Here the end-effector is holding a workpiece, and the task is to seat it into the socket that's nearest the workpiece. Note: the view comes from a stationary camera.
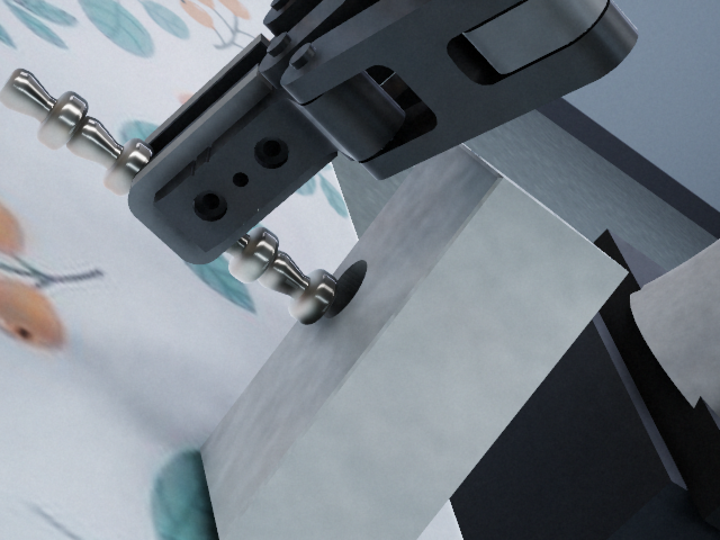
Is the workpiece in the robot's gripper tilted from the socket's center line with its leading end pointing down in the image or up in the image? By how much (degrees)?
Down, 1 degree
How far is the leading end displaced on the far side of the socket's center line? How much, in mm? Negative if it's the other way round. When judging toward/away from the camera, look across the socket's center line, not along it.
1.6
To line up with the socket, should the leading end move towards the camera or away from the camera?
Towards
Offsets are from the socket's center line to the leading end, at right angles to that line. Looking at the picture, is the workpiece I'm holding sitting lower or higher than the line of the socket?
lower
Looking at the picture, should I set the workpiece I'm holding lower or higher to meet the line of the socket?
higher
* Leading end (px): (323, 304)
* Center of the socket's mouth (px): (345, 289)
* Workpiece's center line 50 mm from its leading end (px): (128, 167)
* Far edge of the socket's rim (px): (335, 283)
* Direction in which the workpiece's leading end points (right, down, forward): [0.77, 0.55, 0.32]
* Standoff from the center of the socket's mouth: 1.4 mm
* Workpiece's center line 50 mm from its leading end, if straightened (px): (126, 169)
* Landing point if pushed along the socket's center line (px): (329, 307)
